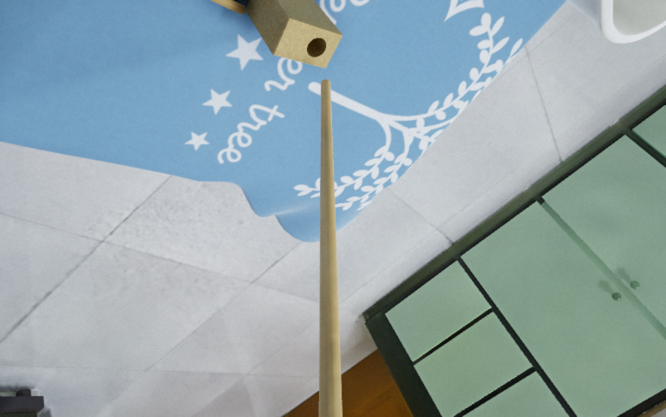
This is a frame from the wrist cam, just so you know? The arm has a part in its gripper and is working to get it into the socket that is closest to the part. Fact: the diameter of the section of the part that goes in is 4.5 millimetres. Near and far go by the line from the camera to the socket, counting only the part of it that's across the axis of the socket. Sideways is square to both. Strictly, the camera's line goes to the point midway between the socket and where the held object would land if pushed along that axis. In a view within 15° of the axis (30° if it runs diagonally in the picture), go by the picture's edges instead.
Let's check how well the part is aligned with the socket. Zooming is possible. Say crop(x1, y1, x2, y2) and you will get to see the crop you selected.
crop(250, 20, 380, 150)
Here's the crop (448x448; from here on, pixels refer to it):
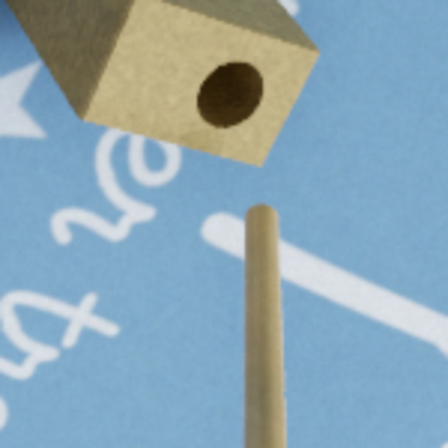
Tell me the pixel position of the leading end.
(261, 215)
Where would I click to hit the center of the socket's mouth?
(230, 95)
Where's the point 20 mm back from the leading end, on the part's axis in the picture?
(263, 318)
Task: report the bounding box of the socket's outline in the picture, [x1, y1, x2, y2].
[197, 61, 263, 128]
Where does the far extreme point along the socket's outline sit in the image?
(247, 119)
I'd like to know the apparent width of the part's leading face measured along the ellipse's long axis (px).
34
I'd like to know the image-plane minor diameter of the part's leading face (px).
28
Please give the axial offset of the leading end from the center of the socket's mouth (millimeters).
14
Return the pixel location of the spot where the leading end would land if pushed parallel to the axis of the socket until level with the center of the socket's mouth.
(218, 153)
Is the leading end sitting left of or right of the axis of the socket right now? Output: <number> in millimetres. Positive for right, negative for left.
-6
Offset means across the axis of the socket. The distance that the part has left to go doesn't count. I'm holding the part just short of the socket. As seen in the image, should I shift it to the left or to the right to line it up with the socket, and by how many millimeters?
To the right, 6 mm
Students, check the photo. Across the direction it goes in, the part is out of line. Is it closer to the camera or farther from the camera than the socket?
Farther
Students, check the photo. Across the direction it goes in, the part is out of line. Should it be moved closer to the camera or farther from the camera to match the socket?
Closer
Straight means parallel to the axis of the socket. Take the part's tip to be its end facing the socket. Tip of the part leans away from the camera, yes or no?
Yes
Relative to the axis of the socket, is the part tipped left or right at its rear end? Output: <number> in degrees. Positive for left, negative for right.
19.3
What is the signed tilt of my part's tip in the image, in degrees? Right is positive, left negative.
19.3°
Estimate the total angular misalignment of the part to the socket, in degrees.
22.9
